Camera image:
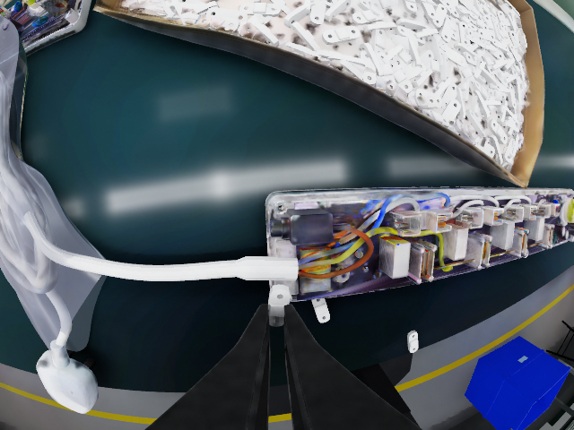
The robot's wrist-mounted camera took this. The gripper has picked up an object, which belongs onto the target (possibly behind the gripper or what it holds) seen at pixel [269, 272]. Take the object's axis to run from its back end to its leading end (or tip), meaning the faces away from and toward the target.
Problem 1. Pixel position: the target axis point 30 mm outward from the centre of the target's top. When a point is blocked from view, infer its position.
(274, 300)
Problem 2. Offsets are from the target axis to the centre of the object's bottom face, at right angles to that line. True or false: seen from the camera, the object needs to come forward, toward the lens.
True
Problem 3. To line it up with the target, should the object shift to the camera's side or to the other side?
the camera's side
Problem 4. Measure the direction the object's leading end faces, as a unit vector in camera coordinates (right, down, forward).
[-0.04, -0.42, 0.91]
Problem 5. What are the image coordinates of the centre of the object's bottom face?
(277, 304)
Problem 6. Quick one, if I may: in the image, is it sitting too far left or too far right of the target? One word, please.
right
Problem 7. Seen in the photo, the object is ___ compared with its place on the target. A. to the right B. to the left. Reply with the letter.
A
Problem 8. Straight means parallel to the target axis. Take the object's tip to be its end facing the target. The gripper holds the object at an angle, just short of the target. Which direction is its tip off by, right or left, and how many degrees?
Right, 7 degrees
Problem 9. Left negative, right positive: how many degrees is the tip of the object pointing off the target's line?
7°
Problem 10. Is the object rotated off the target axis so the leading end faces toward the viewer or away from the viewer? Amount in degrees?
Toward, 15°
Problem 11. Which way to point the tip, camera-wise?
Away from the camera.
